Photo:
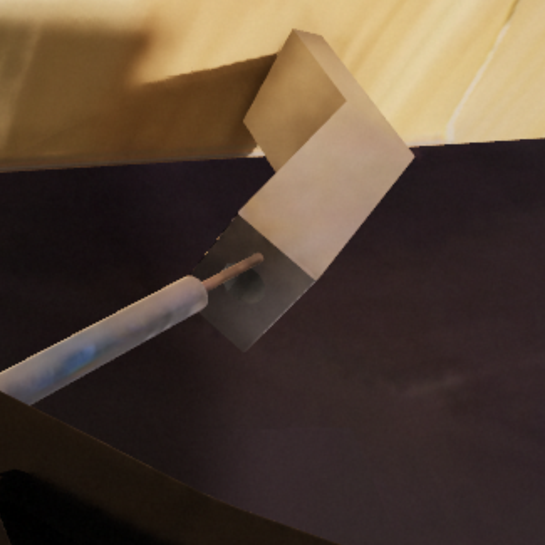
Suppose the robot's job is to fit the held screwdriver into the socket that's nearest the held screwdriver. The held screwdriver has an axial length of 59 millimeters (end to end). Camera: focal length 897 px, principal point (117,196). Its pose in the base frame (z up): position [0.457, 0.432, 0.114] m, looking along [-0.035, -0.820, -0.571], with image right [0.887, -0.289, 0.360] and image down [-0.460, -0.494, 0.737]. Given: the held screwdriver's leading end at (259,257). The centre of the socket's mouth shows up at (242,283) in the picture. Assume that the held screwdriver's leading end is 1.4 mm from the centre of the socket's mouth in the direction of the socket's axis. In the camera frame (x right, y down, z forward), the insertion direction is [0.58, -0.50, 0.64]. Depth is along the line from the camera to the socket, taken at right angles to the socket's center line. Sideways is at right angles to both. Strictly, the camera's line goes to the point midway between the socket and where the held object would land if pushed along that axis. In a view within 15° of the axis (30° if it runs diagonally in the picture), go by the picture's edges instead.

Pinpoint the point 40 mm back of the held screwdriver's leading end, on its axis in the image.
(56,366)

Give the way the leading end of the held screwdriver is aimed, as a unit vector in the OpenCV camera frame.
[0.75, -0.32, 0.58]

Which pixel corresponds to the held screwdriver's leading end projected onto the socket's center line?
(238,287)

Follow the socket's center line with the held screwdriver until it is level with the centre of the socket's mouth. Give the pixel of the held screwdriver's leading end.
(263,252)

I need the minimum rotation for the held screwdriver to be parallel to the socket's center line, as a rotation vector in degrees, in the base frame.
[9, 12, 2]

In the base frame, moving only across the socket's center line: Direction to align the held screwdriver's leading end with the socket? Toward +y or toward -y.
-y

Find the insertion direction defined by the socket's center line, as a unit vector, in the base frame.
[0.72, -0.45, -0.52]

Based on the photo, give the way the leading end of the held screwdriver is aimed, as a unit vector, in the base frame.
[0.79, -0.53, -0.29]

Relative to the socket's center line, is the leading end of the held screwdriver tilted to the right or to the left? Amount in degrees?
Right, 15 degrees

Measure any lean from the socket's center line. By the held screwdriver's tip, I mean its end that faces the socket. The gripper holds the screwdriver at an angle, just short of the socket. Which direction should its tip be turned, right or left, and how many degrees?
Left, 15 degrees

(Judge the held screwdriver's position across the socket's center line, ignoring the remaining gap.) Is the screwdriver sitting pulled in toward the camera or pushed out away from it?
Pulled in toward the camera, 9 mm.

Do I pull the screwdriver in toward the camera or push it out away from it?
Push it out away from the camera, 9 mm.

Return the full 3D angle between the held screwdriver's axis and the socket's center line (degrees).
15 degrees
